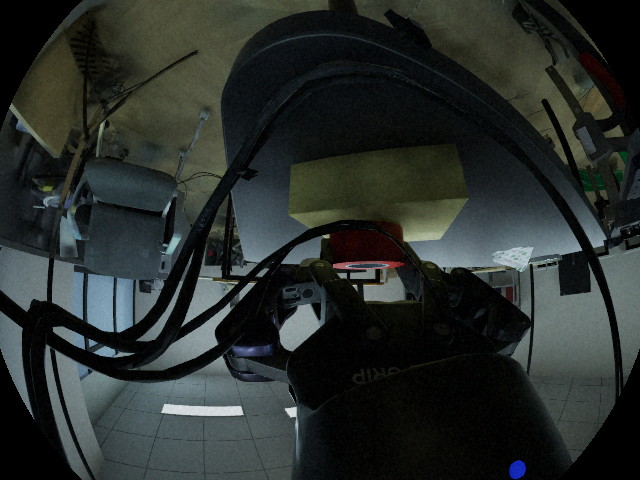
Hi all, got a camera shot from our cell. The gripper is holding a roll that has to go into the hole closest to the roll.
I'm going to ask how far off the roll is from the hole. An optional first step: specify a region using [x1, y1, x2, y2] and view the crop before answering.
[260, 140, 420, 300]
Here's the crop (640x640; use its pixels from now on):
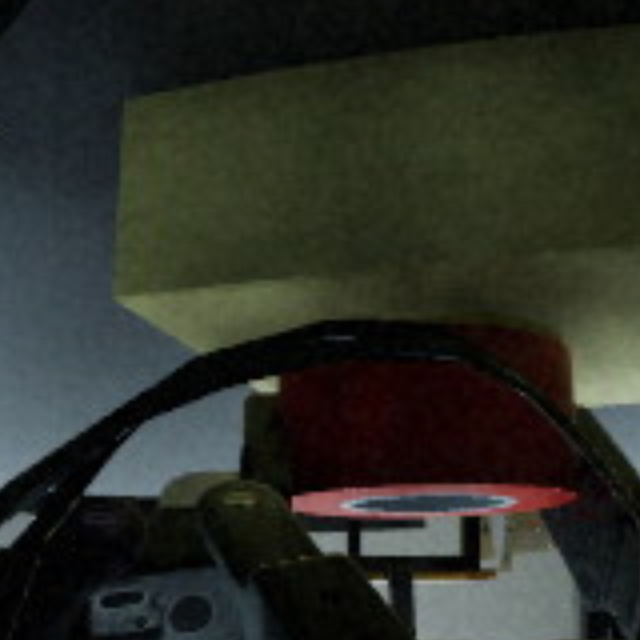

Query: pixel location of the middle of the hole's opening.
(417,354)

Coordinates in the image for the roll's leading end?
(424,364)

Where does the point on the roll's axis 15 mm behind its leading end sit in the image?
(427,449)

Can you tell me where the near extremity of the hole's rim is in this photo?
(415,310)

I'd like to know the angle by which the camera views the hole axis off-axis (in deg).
75

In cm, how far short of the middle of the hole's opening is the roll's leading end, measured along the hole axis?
0.27 cm

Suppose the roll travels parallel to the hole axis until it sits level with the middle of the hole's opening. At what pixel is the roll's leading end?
(424,349)

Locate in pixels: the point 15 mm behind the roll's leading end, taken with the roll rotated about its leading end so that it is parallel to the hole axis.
(427,449)

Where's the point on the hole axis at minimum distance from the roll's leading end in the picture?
(418,369)

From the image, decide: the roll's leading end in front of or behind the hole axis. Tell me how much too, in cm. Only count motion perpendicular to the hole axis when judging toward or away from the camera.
Hard to tell from this view: probably between 1.00 cm in front and 0.20 cm behind. A closer look or another angle would help.
